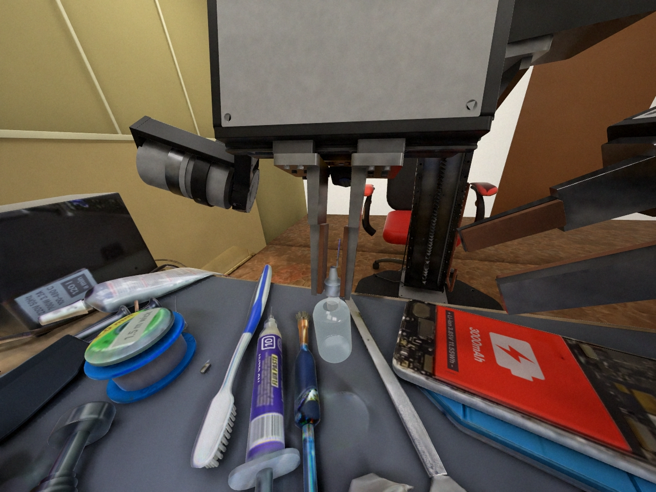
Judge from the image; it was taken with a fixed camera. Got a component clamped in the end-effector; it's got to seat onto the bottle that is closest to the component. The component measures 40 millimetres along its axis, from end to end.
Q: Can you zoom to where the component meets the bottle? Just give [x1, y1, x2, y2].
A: [280, 240, 380, 340]
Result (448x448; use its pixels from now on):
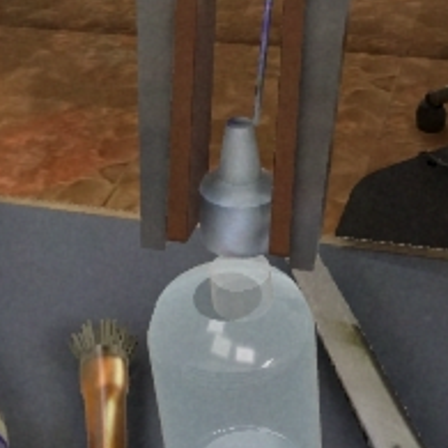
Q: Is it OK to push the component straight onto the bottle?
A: No. Tilt the component's upper end 4° left and 5° to the near side, pivoting on its lower end. Move the component 4 mm to the near side. Then guide it straight on.
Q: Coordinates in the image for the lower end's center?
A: x=240, y=234
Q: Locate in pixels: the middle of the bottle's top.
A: x=239, y=269
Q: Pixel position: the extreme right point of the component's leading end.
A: x=280, y=233
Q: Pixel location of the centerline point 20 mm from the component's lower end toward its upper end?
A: x=239, y=121
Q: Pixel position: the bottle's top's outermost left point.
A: x=209, y=271
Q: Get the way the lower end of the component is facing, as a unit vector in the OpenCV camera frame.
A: [0.01, 0.94, 0.35]
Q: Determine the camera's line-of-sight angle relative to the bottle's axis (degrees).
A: 49
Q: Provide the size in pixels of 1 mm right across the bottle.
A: 6.4
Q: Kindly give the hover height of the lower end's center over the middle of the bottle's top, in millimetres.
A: 3
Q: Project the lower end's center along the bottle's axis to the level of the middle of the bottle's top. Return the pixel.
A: x=241, y=251
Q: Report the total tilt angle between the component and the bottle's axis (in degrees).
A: 6
